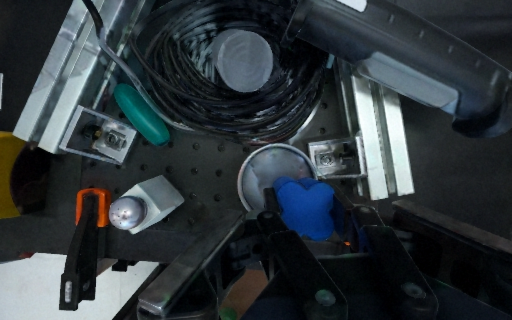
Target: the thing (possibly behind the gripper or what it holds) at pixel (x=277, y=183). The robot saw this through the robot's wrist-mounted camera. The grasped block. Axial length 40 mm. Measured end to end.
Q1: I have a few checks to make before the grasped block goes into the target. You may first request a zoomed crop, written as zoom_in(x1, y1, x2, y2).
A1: zoom_in(220, 100, 410, 290)
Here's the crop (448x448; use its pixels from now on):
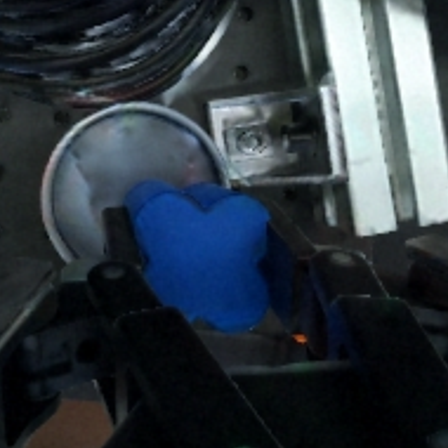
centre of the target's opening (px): (136, 197)
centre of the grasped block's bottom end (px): (176, 236)
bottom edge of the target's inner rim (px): (136, 282)
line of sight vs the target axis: 9°
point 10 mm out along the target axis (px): (140, 201)
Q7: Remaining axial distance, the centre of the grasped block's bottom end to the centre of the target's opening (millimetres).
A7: Unclear when looking along the axis: roughly 0 to 13 mm. A look from the side would help.
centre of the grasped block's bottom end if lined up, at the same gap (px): (138, 199)
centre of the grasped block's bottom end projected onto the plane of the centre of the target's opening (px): (173, 233)
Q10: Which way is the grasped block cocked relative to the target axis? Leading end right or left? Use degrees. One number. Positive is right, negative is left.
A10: 0
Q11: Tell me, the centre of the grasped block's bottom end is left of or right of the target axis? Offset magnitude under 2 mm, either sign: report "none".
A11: right
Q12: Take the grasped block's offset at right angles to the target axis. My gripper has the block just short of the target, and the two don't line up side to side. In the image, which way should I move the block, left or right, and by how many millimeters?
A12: Left, 12.6 mm
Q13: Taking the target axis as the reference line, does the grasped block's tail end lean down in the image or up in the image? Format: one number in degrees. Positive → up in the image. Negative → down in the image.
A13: +1
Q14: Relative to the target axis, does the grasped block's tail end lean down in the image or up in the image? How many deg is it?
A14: up, 1°
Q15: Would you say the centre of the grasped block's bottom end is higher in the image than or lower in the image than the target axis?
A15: lower
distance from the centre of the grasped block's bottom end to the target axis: 17.7 mm
